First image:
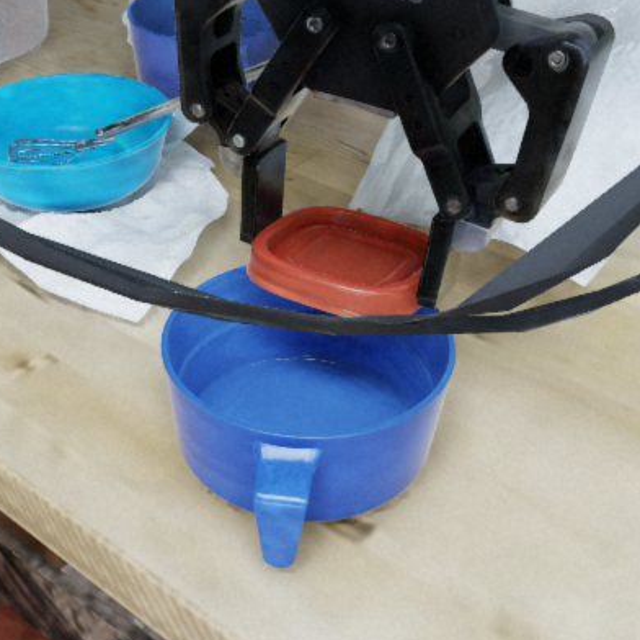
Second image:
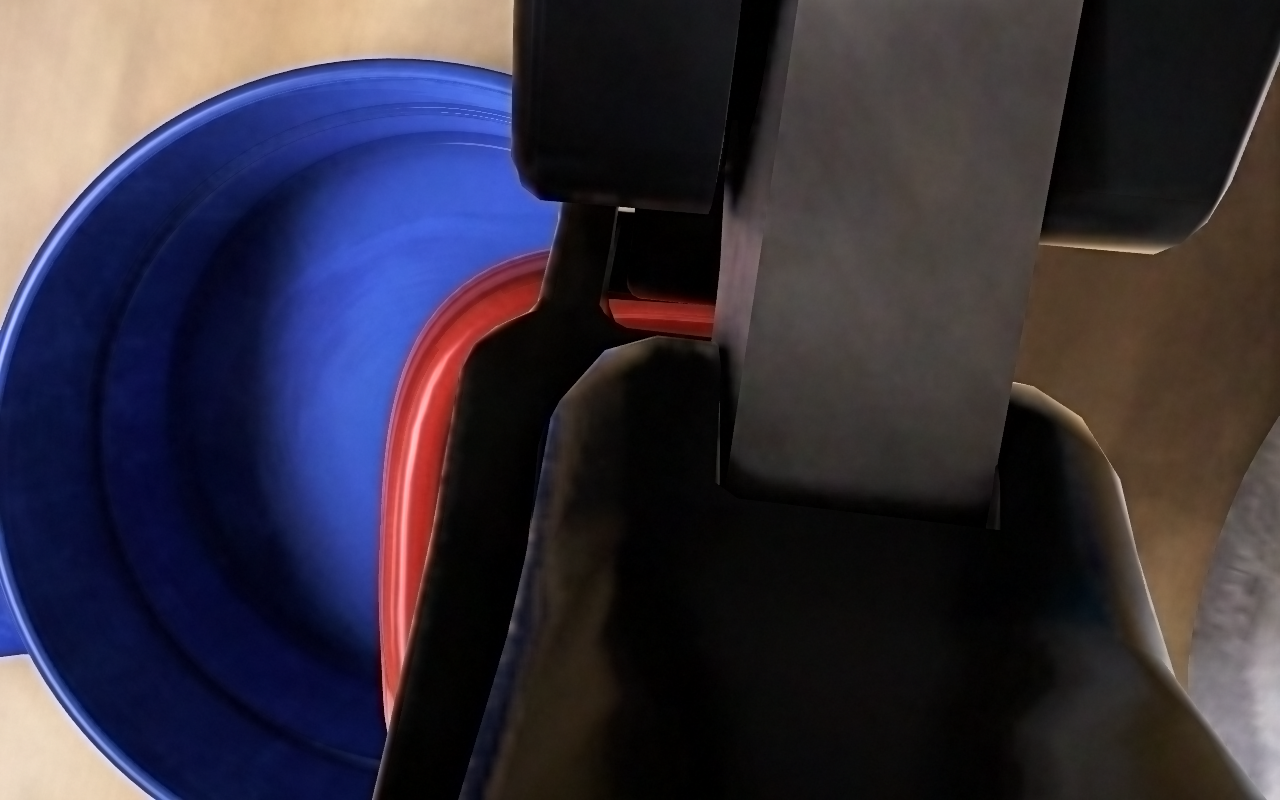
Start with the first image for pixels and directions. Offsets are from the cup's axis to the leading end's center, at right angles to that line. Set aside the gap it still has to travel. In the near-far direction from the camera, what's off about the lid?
It's too far from the camera.
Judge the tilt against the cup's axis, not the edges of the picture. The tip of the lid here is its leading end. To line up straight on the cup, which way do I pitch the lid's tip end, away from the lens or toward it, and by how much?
Away from the lens, 7°
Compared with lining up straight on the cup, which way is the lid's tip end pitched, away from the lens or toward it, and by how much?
Toward the lens, 7°
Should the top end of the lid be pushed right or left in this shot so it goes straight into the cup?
Left.
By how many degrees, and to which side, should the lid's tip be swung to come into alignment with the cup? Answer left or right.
5 degrees, right
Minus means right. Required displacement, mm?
13.7 mm
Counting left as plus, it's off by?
-13.7 mm
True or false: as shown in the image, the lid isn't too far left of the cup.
True
